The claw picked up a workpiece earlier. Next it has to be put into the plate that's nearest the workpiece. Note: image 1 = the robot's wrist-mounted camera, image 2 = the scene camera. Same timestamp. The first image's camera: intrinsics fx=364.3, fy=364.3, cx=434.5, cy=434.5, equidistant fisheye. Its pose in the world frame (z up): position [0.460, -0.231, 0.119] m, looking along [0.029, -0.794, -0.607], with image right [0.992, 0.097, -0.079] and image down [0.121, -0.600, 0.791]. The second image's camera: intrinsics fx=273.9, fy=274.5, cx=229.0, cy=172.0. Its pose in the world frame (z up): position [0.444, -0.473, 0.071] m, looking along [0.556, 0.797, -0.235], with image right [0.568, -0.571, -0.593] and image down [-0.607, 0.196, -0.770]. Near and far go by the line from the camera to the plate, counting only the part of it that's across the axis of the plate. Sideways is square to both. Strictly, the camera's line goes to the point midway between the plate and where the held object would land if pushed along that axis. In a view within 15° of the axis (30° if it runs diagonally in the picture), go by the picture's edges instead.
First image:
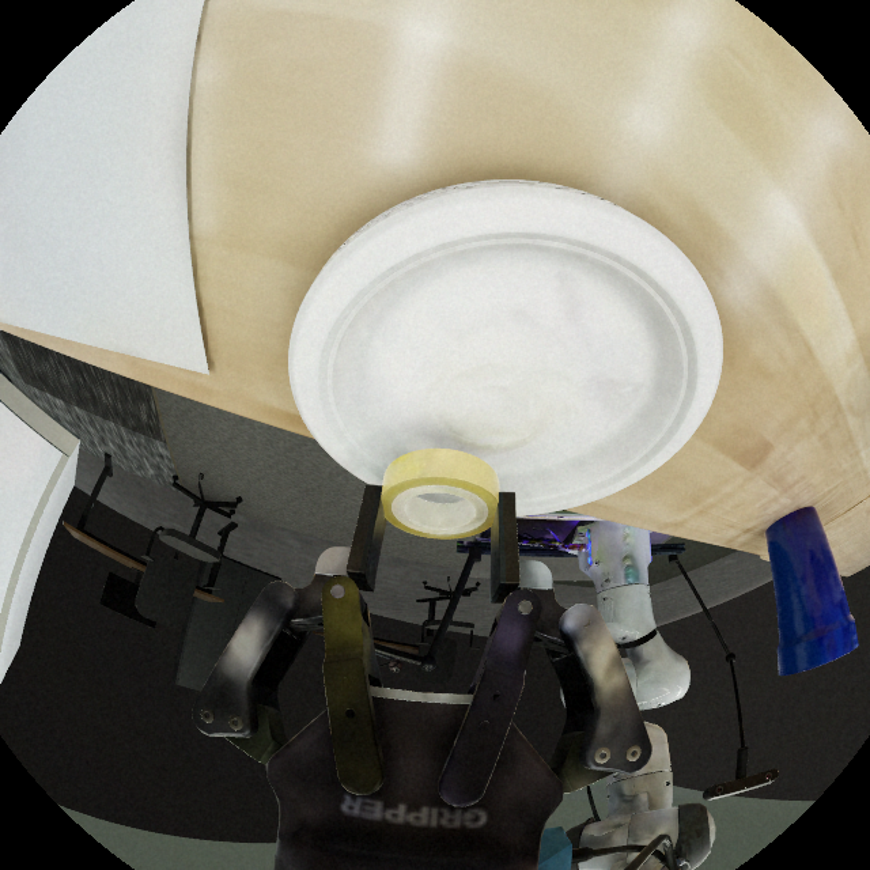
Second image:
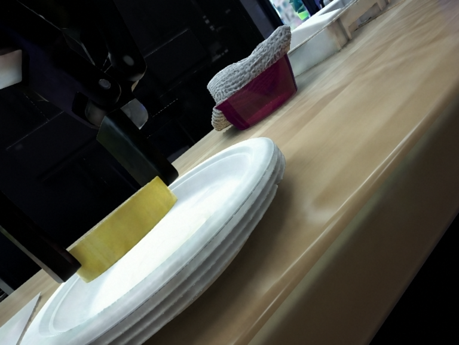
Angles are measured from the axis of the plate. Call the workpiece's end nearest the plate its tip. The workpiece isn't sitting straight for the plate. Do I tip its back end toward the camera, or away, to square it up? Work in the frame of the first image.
Away
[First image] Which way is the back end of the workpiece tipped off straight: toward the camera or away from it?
The back end is tipped toward the camera.
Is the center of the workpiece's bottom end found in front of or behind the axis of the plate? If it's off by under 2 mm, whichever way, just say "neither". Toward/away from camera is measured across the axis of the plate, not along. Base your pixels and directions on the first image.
Behind
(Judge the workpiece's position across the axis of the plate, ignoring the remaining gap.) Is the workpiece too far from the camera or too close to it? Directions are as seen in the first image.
Too far from the camera, by 29.9 mm.
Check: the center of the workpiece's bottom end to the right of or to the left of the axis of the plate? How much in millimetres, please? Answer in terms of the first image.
26.5 mm left
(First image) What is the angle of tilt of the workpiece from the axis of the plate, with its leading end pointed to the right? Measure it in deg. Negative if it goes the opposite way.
-1
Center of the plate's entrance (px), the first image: (514, 422)
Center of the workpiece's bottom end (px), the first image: (441, 485)
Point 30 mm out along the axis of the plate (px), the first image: (518, 500)
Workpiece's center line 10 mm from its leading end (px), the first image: (439, 506)
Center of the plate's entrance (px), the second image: (154, 219)
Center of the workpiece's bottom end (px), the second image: (134, 236)
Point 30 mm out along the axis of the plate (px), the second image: (117, 178)
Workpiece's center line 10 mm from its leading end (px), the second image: (117, 218)
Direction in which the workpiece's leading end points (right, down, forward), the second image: [0.64, 0.75, 0.16]
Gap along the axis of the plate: 8.1 mm
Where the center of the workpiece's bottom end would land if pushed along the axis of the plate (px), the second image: (147, 250)
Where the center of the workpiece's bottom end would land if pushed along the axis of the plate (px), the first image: (442, 468)
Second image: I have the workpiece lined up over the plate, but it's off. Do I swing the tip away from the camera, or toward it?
Away from the camera.
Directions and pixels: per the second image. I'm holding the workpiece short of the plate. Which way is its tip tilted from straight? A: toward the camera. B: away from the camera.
A
